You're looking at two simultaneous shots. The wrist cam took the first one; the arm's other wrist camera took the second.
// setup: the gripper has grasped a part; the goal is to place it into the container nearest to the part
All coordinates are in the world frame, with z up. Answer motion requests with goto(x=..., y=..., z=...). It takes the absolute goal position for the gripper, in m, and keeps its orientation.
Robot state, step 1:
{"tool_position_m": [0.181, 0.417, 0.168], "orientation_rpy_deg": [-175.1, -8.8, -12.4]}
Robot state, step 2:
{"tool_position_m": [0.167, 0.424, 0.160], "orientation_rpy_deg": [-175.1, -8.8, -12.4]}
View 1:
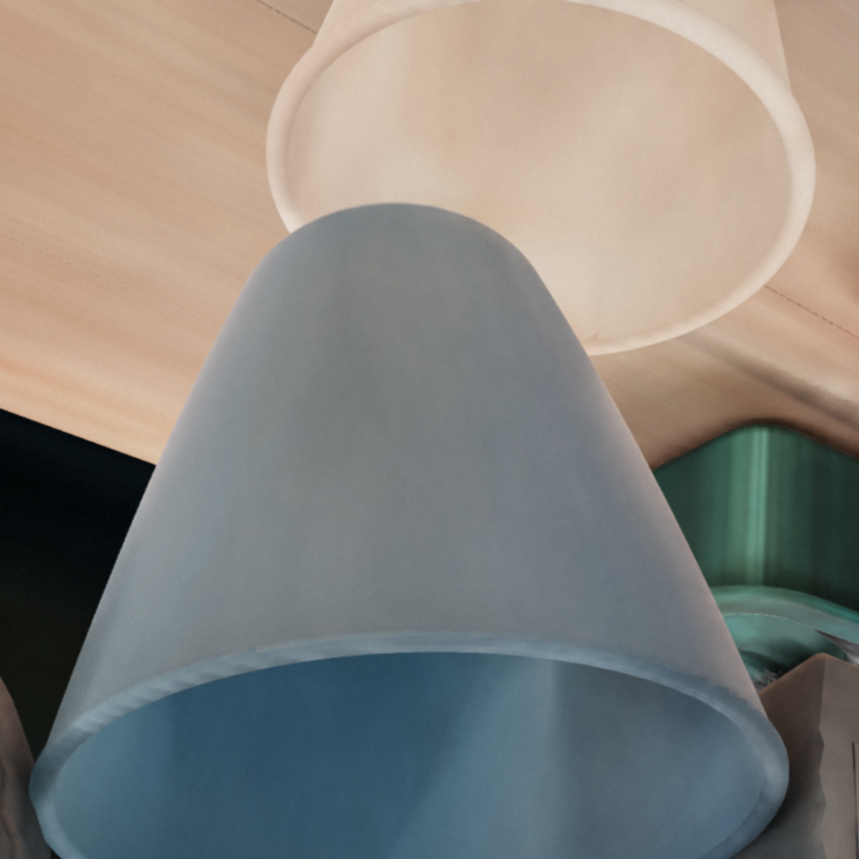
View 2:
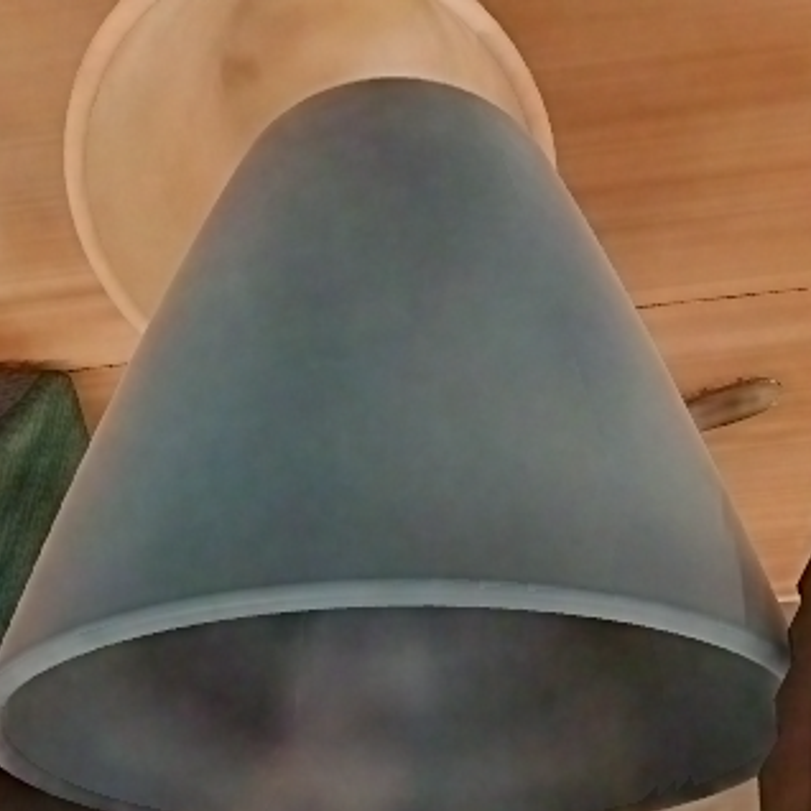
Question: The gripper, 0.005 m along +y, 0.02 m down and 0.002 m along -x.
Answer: goto(x=0.165, y=0.429, z=0.140)
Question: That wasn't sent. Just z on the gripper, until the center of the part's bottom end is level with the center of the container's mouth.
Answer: goto(x=0.167, y=0.424, z=0.134)
